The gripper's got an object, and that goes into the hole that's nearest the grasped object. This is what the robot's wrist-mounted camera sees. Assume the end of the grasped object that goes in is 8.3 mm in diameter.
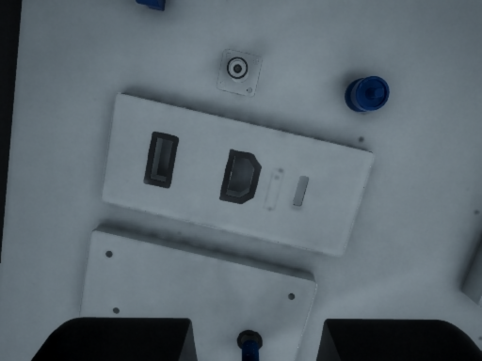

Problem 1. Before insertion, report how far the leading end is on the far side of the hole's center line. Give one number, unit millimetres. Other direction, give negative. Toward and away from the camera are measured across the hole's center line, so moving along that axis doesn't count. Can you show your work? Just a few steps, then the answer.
Leading end at x=250, y=346, hole at x=249, y=341
Gap along the axis ≈ 1.2 mm
Pushed straight in, it lands at x=250, y=344
Its miss has a component of 3.4 px to the far side
Scale that way ≈ 1.76 px/mm
Offset = 3.4 / 1.76 = 1.9 mm
So: 1.9

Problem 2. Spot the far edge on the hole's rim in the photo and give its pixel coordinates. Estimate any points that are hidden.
x=249, y=349

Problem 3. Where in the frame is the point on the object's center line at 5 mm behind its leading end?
x=250, y=353

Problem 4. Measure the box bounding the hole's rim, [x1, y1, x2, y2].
[240, 333, 258, 349]

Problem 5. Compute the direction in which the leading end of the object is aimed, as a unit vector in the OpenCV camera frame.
[0.02, -0.18, 0.98]

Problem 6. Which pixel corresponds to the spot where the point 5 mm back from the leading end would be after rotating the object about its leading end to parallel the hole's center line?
x=249, y=353

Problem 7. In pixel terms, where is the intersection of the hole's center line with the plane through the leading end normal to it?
x=249, y=342
